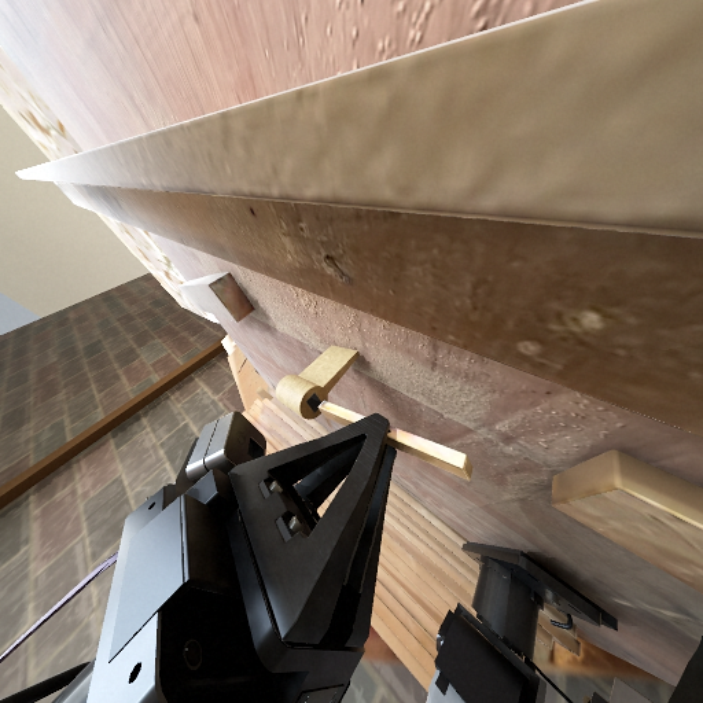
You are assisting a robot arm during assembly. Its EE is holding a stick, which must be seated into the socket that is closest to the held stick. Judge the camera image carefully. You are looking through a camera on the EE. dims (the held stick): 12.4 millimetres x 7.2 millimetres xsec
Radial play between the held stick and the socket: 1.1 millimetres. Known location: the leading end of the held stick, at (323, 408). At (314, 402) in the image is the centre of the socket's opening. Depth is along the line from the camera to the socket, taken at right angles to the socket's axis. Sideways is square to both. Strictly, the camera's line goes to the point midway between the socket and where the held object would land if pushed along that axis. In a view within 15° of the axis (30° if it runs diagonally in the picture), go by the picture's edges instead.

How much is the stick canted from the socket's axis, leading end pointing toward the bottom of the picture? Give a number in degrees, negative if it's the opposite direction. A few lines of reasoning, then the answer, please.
Leading end at (323, 408)
50 mm back along its center line: (377, 430)
If it were straight, that would be at (375, 437)
The difference has a component of 7.1 px toward the top of the picture
At about 1.71 px/mm, that's 7.1 / 1.71 = 4.2 mm
Its tail end leans asin(4.2 / 50) = 5° that way, so its leading end points toward the bottom of the picture
Final answer: 5

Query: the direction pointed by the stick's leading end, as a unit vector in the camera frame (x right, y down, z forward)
[-0.75, -0.09, 0.65]

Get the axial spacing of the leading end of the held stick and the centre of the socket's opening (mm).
12.0 mm

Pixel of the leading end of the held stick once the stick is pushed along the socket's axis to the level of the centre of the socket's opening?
(314, 403)

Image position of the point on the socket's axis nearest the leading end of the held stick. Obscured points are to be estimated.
(324, 408)
